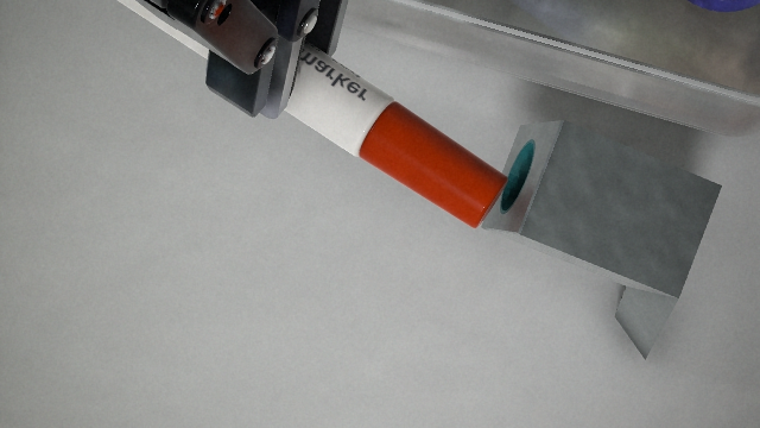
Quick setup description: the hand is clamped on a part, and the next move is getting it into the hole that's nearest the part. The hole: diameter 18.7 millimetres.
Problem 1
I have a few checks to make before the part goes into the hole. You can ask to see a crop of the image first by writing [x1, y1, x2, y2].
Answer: [270, 30, 560, 320]
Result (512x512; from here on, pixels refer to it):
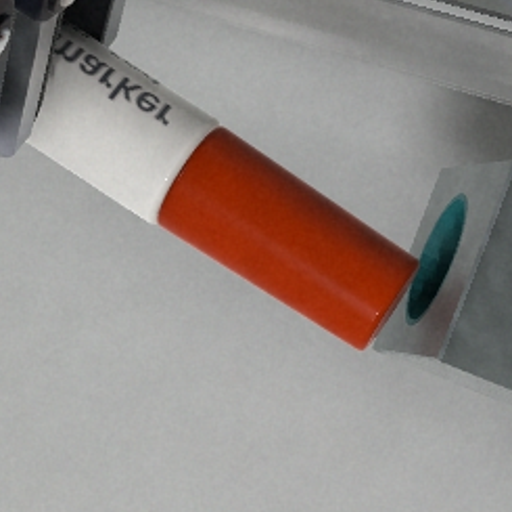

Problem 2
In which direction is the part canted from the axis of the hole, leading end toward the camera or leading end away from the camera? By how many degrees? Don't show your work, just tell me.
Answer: toward, 17 degrees

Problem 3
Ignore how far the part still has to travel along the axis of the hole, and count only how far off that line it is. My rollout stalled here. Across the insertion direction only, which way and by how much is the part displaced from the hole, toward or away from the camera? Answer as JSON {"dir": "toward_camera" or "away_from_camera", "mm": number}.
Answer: {"dir": "toward_camera", "mm": 8.9}

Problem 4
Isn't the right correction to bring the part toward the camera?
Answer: No

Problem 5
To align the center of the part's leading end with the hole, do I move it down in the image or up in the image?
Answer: up

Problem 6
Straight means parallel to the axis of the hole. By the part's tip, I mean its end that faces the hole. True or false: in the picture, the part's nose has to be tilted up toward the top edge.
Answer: True

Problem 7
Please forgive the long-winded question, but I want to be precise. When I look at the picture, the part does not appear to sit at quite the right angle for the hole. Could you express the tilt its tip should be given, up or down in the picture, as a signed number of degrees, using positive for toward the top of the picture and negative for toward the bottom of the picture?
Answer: +11°

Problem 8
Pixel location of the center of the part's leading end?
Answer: (392, 307)

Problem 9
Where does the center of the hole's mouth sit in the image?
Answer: (436, 259)

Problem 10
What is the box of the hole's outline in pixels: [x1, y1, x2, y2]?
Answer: [408, 199, 464, 319]

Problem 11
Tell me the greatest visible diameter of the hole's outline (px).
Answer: 130 px

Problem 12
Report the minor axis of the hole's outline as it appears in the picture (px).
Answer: 30 px

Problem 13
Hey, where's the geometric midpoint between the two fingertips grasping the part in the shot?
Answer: (2, 70)

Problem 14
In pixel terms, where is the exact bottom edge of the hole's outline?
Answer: (411, 319)

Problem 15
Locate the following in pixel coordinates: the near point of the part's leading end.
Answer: (390, 304)

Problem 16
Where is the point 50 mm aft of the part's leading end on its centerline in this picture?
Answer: (101, 117)

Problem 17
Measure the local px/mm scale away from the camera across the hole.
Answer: 1.6

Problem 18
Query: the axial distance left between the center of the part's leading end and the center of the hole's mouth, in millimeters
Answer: 5.3 mm

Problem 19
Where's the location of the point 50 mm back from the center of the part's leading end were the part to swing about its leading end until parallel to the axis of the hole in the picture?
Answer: (66, 175)

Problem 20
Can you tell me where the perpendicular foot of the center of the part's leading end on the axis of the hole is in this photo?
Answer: (402, 245)

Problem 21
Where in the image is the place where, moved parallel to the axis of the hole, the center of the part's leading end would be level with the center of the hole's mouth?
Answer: (426, 321)
